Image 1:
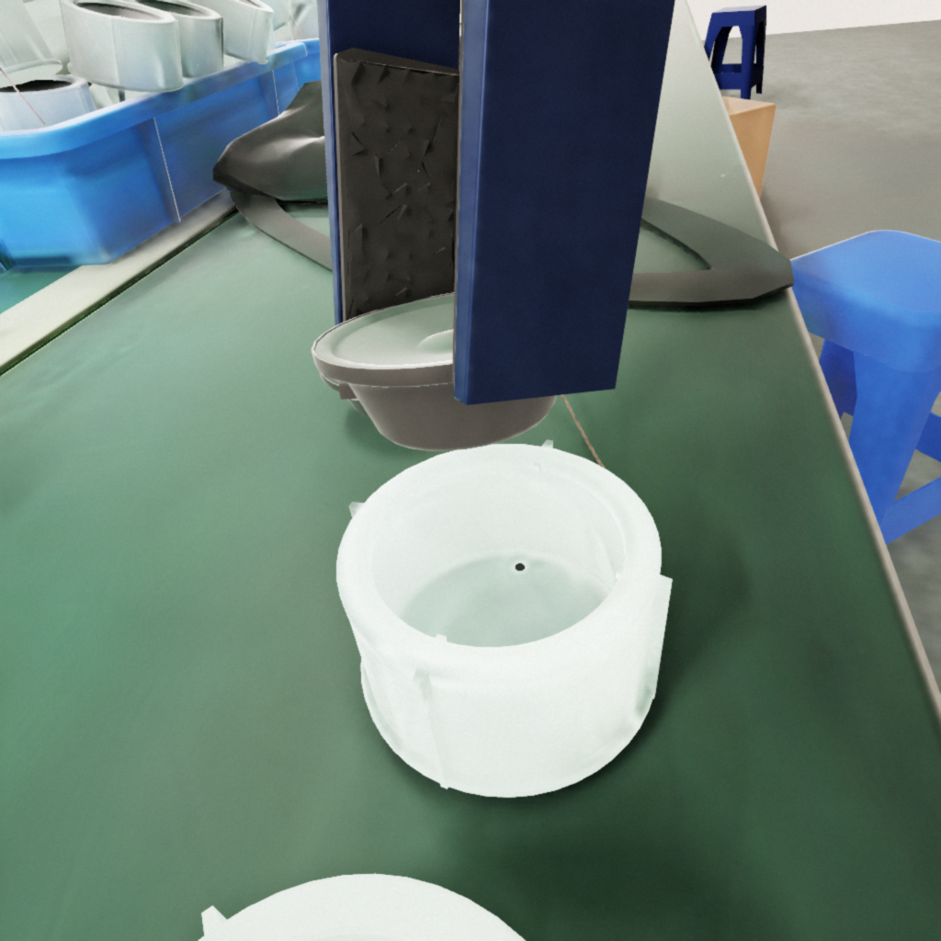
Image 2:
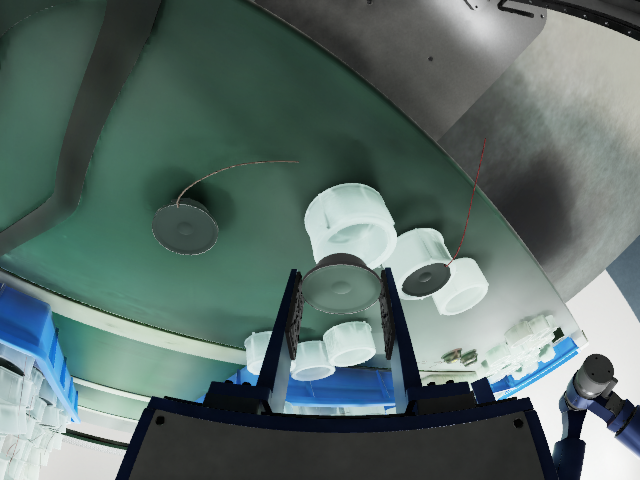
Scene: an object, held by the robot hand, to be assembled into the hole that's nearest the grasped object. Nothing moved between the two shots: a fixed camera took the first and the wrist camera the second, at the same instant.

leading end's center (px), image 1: (466, 419)
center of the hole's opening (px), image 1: (495, 538)
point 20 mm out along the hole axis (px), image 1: (486, 457)
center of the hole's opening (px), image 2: (356, 249)
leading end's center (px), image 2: (341, 268)
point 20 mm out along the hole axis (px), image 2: (363, 270)
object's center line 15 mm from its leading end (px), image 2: (341, 286)
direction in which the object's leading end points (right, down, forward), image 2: [0.05, -0.68, 0.74]
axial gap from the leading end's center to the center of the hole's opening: 18.0 mm
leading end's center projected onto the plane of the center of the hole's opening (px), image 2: (336, 249)
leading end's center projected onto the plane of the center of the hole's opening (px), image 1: (475, 488)
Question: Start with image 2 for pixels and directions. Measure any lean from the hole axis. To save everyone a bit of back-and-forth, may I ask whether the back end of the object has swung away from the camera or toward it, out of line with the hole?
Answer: Toward
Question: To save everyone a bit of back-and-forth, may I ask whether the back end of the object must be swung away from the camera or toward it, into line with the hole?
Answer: Away
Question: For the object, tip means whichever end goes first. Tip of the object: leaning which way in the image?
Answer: Right
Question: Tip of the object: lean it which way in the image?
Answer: Left
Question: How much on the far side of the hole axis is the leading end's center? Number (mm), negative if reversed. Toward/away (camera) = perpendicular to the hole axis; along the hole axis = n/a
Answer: -6.9
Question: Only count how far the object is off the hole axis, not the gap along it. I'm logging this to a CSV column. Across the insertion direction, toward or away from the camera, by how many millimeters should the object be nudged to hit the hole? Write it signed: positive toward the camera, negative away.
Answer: -6.9
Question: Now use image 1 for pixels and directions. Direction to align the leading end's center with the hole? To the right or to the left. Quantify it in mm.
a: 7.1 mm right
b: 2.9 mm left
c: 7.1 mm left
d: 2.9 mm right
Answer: d
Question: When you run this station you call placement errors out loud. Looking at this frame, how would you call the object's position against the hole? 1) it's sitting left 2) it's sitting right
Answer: 1
